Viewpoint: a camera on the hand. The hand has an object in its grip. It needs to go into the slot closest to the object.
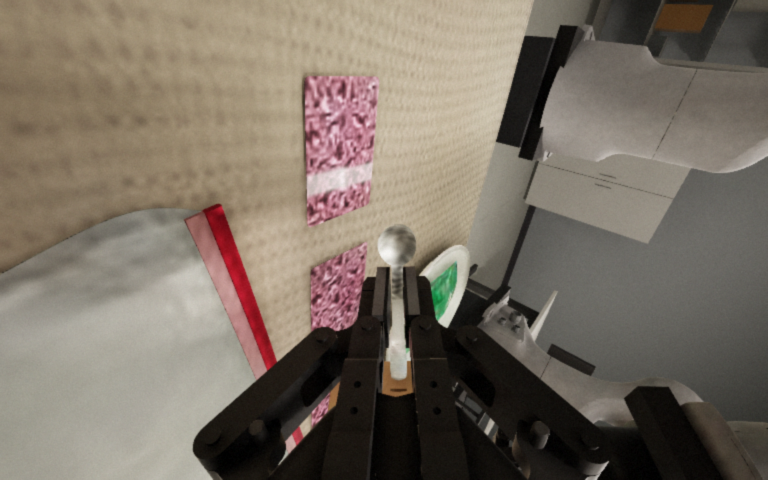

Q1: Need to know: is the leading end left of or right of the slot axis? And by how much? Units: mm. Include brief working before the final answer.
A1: Leading end at [398, 379], slot at [398, 390]
Gap along the axis ≈ 11.5 mm
Pushed straight in, it lands at [399, 385]
Its miss has a component of 0.9 px right
Scale that way ≈ 1.17 px/mm
Offset = 0.9 / 1.17 = 0.8 mm
Answer: Right, 0.8 mm
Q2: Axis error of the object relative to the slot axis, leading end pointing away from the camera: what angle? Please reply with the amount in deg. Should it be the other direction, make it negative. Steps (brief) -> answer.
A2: If it were straight, the object would be seen about 26° from end-on
It's seen about 20° from end-on
Its rear end leans 26 - 20 = 6° toward the camera, so its leading end points away from the camera
Answer: 6
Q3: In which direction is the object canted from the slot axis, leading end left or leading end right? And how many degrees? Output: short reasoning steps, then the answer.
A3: Leading end at [398, 379]
50 mm back along its center line: [398, 354]
If it were straight, that would be at [396, 346]
The difference has a component of 1.2 px right
At about 1.37 px/mm, that's 1.2 / 1.37 = 0.9 mm
Its rear end leans asin(0.9 / 50) = 1° that way, so its leading end points left
Answer: Left, 1 deg
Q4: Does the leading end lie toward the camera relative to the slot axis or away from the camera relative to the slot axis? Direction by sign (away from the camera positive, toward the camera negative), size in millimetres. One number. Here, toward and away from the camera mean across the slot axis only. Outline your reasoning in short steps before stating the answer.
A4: Leading end at [398, 379], slot at [398, 390]
Gap along the axis ≈ 11.5 mm
Pushed straight in, it lands at [399, 385]
Its miss has a component of 4.3 px away from the camera
Scale that way ≈ 1.16 px/mm
Offset = 4.3 / 1.16 = 3.7 mm
Answer: 3.7
